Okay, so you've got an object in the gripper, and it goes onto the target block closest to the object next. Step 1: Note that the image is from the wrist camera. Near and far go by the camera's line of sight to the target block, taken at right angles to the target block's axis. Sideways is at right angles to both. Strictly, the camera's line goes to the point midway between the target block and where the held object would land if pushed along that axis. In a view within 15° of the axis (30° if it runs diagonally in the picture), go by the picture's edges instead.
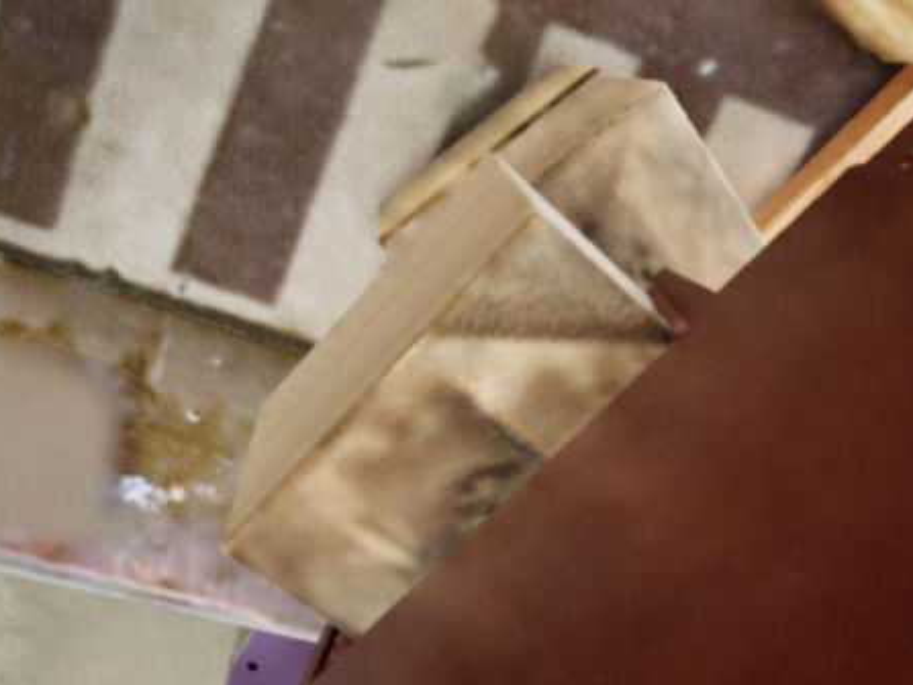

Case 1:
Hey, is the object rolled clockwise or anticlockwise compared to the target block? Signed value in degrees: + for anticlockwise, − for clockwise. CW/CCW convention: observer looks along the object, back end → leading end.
+10.5
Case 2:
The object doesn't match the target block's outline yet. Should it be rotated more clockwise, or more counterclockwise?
It should be rotated more clockwise.
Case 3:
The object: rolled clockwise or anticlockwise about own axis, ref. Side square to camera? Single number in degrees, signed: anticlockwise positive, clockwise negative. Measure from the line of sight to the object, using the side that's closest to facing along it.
+30.0
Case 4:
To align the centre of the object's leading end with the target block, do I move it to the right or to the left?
Right
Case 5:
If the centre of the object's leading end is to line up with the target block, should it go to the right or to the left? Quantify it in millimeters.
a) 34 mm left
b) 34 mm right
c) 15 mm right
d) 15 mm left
b
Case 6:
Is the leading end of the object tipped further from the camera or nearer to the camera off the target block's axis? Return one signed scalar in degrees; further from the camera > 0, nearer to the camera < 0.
-2.0
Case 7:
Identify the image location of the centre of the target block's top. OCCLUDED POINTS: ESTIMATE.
(617, 326)
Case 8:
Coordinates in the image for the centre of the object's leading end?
(503, 397)
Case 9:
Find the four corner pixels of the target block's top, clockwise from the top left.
(385, 296), (665, 78), (838, 355), (578, 529)
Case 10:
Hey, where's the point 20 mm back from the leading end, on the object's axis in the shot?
(514, 433)
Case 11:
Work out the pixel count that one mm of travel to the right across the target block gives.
4.0
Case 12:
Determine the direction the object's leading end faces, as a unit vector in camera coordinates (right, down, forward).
[-0.04, -0.41, 0.91]
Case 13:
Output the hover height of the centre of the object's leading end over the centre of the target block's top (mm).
7 mm
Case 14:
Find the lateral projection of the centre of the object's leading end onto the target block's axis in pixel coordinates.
(624, 335)
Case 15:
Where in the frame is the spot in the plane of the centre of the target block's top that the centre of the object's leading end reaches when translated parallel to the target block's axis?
(499, 387)
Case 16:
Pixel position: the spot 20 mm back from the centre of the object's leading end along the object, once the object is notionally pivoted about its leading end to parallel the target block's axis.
(514, 430)
